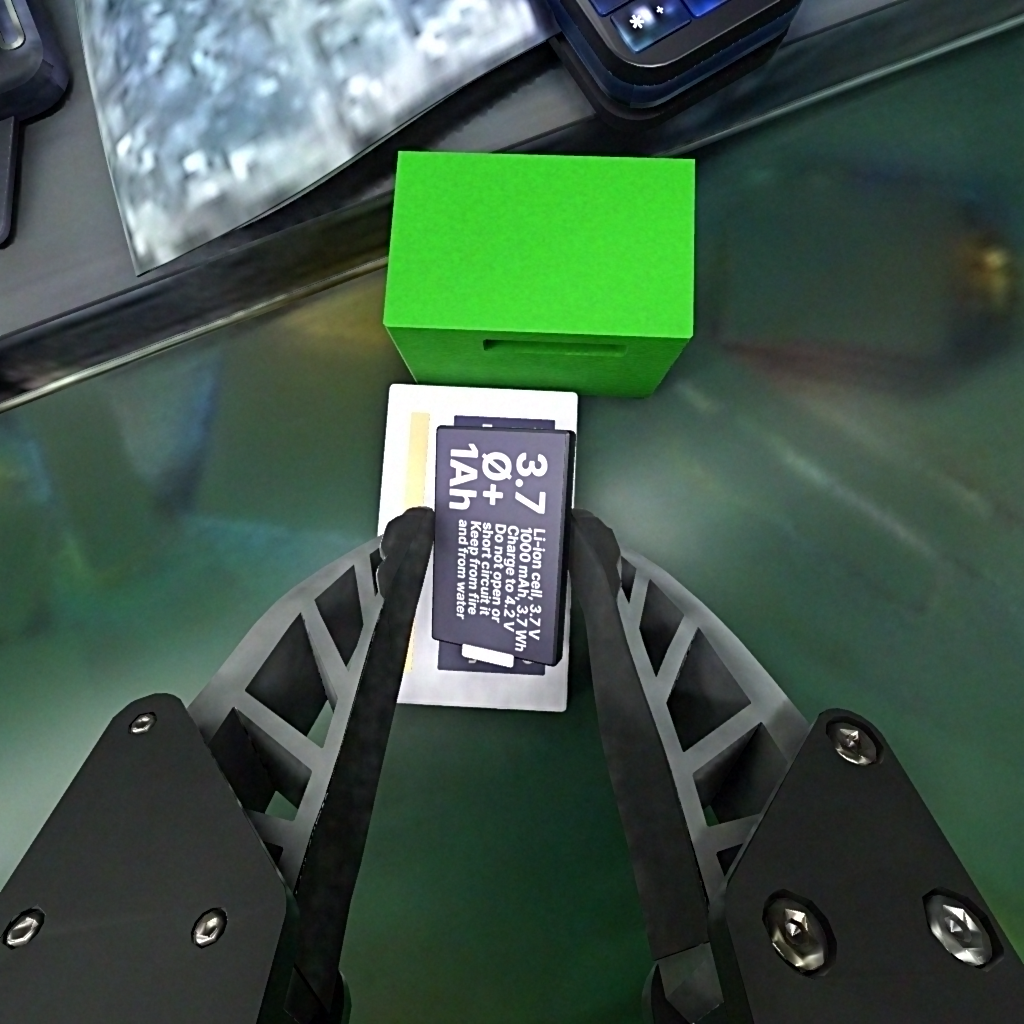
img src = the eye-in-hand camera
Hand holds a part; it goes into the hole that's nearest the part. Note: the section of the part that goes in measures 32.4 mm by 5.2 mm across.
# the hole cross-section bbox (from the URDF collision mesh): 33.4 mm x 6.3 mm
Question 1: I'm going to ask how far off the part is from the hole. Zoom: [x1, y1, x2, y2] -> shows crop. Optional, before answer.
[210, 220, 750, 760]
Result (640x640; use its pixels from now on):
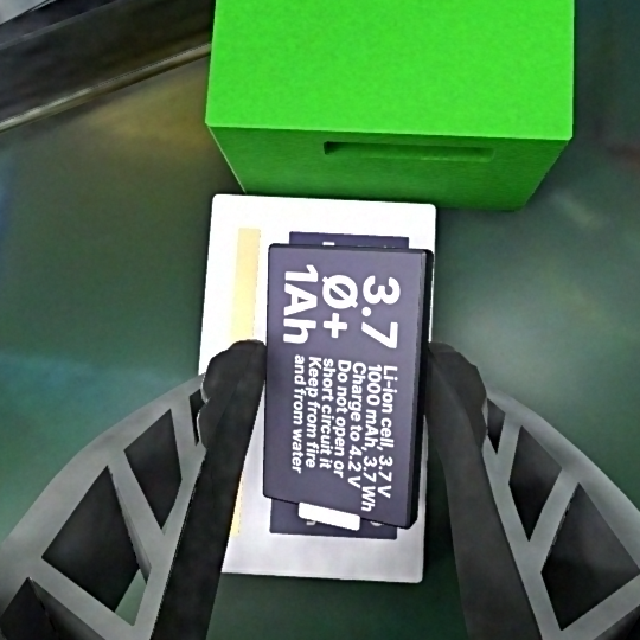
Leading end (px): (347, 245)
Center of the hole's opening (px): (408, 152)
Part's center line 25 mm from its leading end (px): (342, 377)
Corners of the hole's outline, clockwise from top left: (322, 141), (497, 148), (491, 162), (325, 155)
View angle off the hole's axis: 65.2°
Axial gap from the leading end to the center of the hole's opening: 20.6 mm
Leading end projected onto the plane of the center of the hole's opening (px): (353, 141)
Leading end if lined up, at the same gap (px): (404, 254)
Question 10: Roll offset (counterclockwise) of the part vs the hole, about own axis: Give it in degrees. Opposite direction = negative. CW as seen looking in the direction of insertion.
21.3
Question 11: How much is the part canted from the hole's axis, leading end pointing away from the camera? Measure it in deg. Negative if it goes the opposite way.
-15.5
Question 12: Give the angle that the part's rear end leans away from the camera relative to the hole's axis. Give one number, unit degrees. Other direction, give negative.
15.5
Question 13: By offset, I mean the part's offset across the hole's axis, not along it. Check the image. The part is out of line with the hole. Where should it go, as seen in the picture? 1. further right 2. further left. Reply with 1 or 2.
1
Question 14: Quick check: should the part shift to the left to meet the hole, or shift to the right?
It should shift to the right.
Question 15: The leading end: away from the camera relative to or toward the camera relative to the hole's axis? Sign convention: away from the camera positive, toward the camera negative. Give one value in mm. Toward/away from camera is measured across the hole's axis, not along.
-3.7
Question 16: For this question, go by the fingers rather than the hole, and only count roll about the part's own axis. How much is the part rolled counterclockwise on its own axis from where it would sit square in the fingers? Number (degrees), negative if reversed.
24.5
